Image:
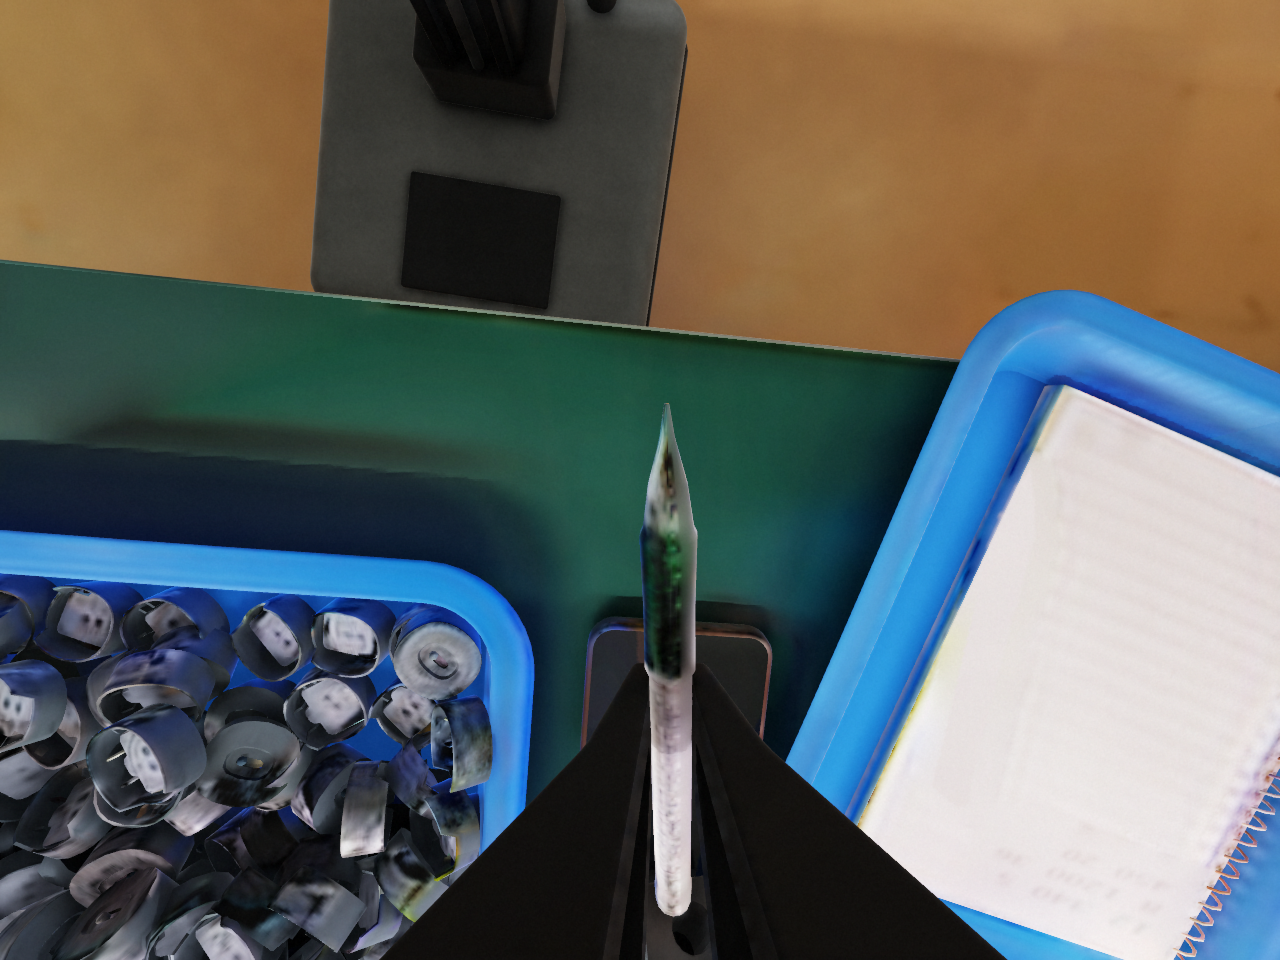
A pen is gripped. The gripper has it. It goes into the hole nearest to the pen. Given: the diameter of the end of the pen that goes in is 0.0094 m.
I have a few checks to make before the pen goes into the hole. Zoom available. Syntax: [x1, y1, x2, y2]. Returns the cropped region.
[560, 760, 760, 960]
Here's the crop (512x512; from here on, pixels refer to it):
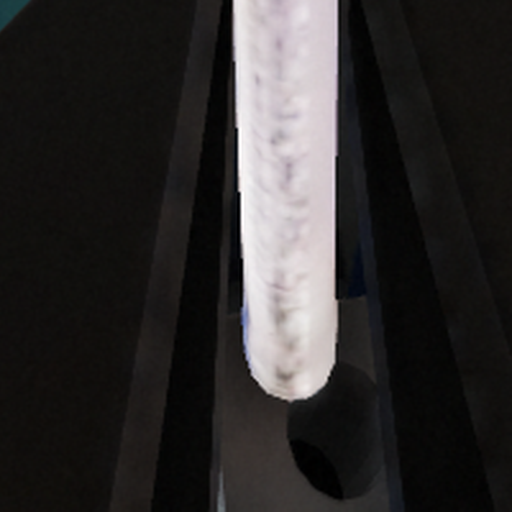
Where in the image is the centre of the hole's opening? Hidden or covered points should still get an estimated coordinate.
(340, 428)
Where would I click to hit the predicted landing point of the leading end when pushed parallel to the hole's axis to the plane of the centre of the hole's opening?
(278, 380)
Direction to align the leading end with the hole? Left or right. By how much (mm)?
6.2 mm right
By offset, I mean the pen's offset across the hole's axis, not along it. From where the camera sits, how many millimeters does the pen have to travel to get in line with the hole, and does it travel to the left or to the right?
6.2 mm, to the right
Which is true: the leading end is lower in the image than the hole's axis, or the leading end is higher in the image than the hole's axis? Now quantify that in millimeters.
3.8 mm higher
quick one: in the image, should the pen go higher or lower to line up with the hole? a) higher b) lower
b
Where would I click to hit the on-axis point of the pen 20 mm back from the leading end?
(289, 237)
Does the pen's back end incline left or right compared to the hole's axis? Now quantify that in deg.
7 degrees left
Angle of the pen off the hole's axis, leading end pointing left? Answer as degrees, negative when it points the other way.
-7
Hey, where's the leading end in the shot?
(290, 355)
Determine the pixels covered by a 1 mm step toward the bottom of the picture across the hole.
12.5
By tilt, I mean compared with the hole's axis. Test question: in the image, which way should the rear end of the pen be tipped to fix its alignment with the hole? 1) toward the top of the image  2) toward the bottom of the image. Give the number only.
2
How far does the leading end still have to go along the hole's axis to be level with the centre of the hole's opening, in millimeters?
Can't tell exactly from nearly end-on: roughly 2 to 21 mm. A look from the side would settle it.
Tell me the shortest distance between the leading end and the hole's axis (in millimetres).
7.3
